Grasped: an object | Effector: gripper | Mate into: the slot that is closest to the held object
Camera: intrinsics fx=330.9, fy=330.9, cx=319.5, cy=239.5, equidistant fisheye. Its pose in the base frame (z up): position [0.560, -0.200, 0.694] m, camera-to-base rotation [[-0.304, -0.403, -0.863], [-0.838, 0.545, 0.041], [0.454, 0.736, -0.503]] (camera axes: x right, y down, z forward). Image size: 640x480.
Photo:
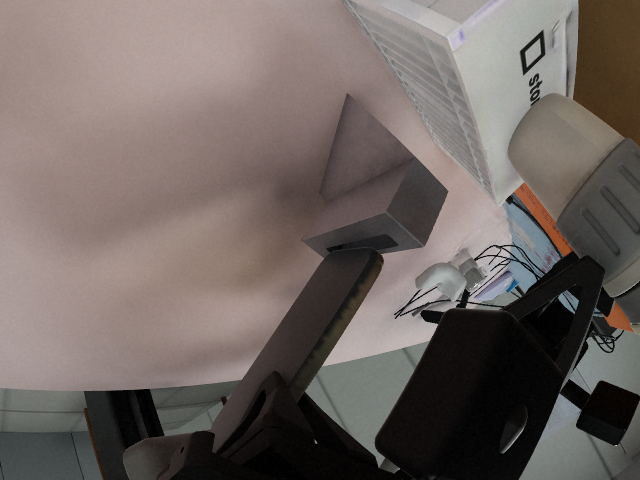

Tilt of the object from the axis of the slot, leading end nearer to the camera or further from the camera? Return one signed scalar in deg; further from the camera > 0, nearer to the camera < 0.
-5
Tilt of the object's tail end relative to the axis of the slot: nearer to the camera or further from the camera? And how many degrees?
further, 5°
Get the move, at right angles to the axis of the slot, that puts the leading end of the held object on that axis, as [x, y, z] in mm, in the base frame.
[0.7, 0.0, -0.2]
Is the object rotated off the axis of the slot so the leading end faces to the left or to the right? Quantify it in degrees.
right, 2°
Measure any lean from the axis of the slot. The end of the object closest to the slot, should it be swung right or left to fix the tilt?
It should be swung left.
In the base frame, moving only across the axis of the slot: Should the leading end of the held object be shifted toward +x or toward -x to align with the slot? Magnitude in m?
+x, 0.0007 m
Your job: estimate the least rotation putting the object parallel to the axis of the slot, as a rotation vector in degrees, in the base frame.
[4, 1, -3]
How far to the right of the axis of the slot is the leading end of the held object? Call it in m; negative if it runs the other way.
+0.0005
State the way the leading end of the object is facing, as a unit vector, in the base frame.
[-0.07, -0.88, -0.47]
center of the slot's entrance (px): (357, 247)
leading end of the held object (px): (355, 251)
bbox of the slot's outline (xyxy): [325, 233, 400, 257]
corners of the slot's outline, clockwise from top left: (325, 248), (386, 233), (400, 245), (336, 257)
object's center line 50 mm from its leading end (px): (314, 315)
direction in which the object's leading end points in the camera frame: [0.54, -0.80, 0.27]
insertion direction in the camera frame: [0.50, -0.79, 0.35]
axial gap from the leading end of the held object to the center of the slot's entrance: 0.0031 m
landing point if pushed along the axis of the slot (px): (357, 248)
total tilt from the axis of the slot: 5°
